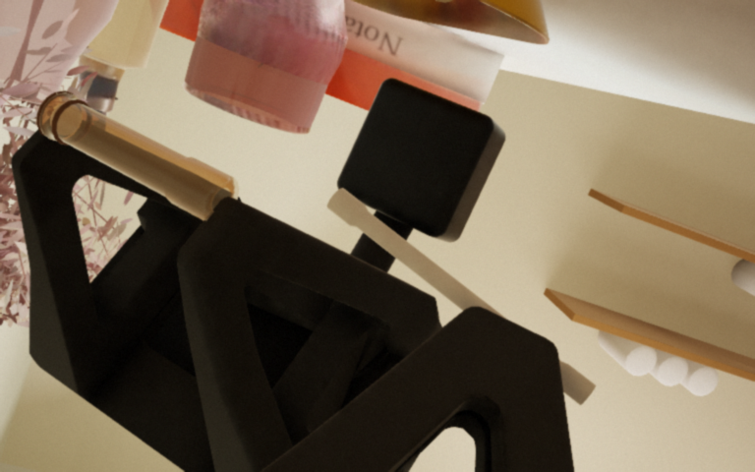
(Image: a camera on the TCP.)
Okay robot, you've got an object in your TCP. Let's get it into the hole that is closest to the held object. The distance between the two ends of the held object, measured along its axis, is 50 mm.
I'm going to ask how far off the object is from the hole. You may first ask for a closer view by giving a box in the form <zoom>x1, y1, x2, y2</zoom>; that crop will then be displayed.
<zoom>160, 10, 530, 380</zoom>
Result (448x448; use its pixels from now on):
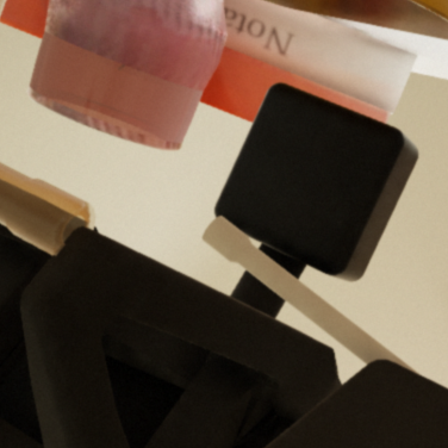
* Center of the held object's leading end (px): [211, 227]
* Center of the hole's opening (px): [73, 230]
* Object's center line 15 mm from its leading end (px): [297, 294]
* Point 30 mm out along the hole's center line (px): [245, 307]
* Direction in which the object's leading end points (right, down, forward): [-0.77, -0.60, 0.22]
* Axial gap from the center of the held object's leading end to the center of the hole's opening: 21.4 mm
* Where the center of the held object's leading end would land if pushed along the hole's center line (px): [89, 176]
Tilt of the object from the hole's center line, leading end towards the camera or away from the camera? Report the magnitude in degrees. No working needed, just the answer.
Towards, 11°
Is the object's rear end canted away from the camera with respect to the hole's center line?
Yes
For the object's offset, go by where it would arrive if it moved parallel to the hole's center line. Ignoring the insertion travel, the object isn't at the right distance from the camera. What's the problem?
It's too close to the camera.
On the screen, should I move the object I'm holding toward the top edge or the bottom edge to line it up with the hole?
bottom
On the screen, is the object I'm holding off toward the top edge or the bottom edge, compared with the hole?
top
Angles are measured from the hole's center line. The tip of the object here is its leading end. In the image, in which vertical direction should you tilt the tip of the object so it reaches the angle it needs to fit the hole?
Down
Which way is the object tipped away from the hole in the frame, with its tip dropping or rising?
rising
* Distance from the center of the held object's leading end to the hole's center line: 8.2 mm
